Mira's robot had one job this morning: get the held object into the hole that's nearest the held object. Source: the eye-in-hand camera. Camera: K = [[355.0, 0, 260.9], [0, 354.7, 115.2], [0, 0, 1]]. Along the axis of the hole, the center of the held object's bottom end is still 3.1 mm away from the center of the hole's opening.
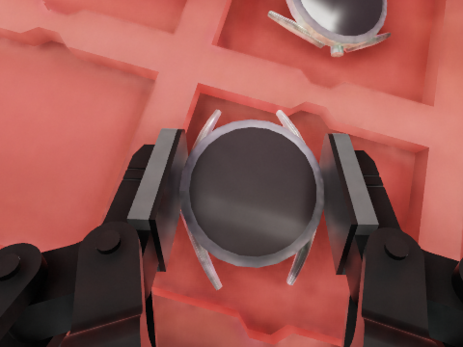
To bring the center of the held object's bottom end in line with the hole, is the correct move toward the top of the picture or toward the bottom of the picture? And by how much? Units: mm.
5.8 mm down
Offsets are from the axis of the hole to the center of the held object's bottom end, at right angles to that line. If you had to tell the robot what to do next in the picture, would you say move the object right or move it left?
I'd say move it right.
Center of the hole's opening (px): (291, 210)
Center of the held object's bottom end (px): (250, 192)
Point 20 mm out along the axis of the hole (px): (303, 207)
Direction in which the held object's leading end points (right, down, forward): [-0.13, 0.34, 0.93]
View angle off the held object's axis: 10°
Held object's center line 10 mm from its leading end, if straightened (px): (252, 189)
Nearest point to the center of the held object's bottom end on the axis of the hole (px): (293, 210)
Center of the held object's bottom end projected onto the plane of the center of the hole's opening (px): (250, 193)
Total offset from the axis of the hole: 15.5 mm
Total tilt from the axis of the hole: 4°
